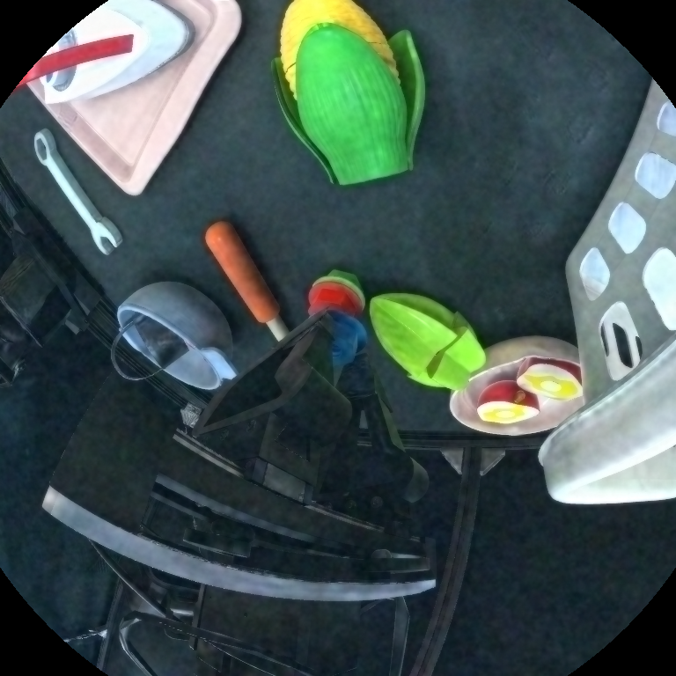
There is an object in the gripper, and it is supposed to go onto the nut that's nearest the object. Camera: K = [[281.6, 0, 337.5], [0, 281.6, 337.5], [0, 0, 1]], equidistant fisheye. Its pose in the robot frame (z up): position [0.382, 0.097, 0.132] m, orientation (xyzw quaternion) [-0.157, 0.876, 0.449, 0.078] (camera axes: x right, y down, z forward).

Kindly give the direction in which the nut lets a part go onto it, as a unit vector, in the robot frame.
[0.00, 0.00, -1.00]

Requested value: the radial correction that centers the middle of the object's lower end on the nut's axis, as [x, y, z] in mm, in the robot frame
[7.0, 5.6, 0.0]

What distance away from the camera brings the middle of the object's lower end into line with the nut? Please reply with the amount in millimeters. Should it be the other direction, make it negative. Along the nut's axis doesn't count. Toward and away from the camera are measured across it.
6

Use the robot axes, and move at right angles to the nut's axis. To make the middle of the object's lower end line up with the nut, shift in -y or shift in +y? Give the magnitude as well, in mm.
+y, 6 mm

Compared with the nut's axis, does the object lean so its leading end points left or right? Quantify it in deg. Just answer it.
left, 1°

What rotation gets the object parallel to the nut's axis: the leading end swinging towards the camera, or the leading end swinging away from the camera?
towards

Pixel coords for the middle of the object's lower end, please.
[336, 332]

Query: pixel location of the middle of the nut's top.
[329, 317]

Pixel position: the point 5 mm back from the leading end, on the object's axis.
[334, 339]

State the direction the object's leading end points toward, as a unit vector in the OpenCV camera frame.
[0.25, -0.73, 0.64]

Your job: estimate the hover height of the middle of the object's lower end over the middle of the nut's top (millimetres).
13 mm

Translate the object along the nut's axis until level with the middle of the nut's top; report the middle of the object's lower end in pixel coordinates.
[342, 315]
